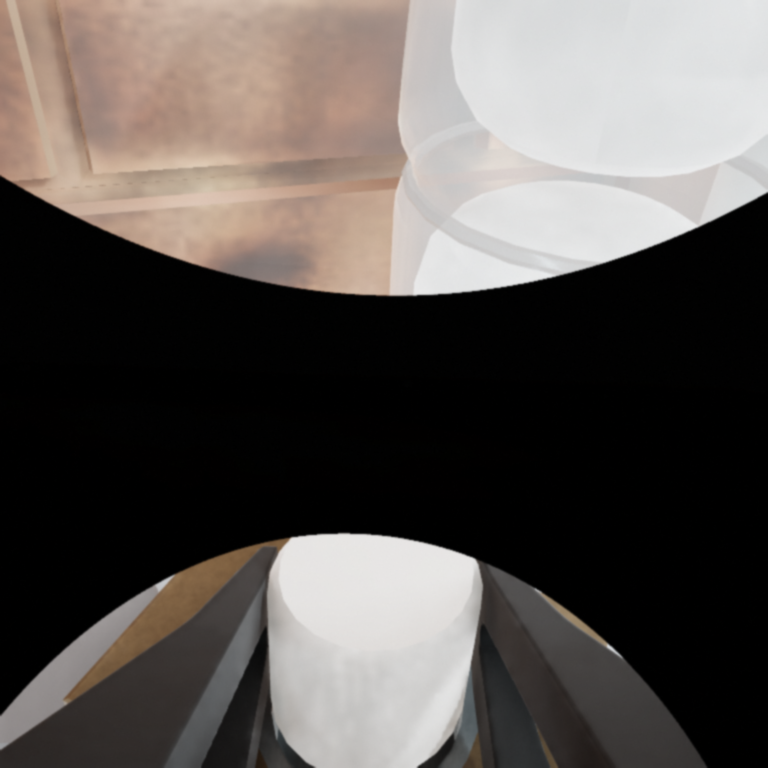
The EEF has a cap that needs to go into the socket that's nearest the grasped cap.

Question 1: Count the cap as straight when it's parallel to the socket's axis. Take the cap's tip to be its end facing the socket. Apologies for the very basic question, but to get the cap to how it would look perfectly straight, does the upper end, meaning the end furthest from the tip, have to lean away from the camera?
No
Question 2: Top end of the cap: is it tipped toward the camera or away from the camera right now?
away
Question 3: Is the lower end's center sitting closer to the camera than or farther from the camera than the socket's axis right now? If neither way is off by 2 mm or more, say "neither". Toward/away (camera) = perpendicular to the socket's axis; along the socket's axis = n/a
neither
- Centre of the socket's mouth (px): (369, 692)
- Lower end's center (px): (369, 679)
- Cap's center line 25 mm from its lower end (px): (375, 585)
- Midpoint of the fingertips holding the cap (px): (374, 572)
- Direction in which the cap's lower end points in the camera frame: [-0.05, 0.86, 0.51]
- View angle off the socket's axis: 28.6 degrees
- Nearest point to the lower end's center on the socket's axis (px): (369, 678)
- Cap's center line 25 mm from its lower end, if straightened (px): (374, 599)
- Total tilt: 6.6 degrees
